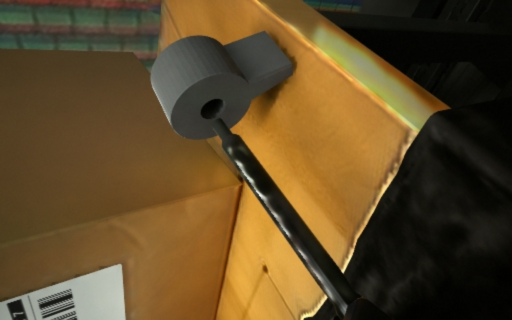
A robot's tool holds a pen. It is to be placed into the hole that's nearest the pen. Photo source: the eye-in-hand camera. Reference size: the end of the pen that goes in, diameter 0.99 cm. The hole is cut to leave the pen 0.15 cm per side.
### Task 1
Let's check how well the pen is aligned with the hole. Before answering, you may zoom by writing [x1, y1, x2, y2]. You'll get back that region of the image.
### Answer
[160, 80, 260, 180]
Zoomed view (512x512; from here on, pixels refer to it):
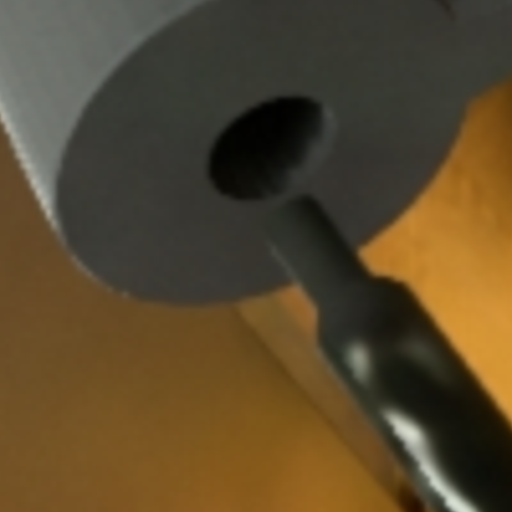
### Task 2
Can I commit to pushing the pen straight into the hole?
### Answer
No. Tilt the pen's back end 4.9 deg left and 3.5 deg to the near side, pivoting on its leading end. Move the pen 2 mm right. Then push it straight in.
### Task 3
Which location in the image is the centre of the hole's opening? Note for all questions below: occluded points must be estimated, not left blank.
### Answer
[272, 149]
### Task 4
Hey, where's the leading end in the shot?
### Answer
[291, 220]
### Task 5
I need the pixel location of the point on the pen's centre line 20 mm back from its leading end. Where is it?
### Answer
[404, 376]
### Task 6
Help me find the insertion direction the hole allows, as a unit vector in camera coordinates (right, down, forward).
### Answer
[-0.45, -0.74, 0.49]
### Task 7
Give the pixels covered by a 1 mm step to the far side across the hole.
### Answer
6.9
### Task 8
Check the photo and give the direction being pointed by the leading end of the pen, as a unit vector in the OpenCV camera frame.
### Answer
[-0.54, -0.72, 0.43]
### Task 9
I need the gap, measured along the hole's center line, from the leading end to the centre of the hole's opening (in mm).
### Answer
8
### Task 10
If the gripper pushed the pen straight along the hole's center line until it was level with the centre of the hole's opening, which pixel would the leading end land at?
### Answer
[257, 160]
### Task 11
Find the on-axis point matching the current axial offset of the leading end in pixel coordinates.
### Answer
[307, 209]
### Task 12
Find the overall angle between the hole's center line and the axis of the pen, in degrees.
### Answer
6.1
